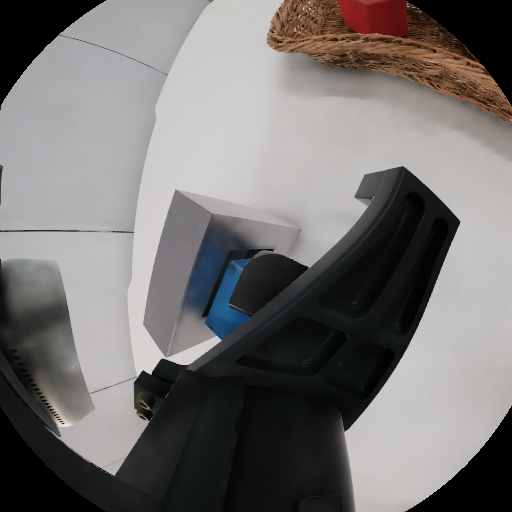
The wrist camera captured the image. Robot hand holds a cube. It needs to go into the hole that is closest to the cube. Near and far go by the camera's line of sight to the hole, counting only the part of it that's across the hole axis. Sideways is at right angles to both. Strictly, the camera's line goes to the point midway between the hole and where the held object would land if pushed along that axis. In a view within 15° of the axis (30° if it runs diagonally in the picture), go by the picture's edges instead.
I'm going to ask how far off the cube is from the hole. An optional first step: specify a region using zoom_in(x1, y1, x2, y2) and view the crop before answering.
zoom_in(180, 220, 310, 350)
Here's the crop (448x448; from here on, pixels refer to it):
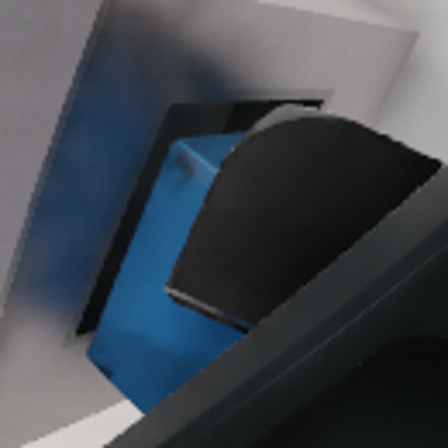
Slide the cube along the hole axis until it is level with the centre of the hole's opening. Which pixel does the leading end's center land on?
[203, 229]
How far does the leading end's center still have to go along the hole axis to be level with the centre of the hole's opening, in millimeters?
1.5 mm
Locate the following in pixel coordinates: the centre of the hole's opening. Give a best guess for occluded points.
[207, 211]
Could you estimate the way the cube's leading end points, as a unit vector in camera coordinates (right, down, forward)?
[-0.73, -0.51, 0.46]
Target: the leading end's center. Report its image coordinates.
[208, 233]
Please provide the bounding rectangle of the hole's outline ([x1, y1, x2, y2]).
[73, 98, 325, 337]
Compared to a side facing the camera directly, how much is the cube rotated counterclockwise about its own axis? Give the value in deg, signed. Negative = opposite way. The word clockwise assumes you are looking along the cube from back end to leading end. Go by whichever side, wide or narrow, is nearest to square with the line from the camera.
+32
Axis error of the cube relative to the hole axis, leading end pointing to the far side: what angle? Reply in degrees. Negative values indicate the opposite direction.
0
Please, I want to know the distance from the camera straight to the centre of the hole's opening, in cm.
14.0 cm
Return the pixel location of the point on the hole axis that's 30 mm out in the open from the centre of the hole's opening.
[322, 304]
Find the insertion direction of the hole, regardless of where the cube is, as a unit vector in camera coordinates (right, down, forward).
[-0.73, -0.52, 0.45]
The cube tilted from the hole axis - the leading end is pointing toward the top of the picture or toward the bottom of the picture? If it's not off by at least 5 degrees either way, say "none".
none
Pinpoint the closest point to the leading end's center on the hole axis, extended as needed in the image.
[212, 216]
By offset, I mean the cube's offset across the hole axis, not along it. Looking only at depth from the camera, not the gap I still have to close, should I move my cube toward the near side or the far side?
Toward the near side.
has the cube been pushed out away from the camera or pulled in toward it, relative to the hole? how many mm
pushed out away from the camera, 3.9 mm
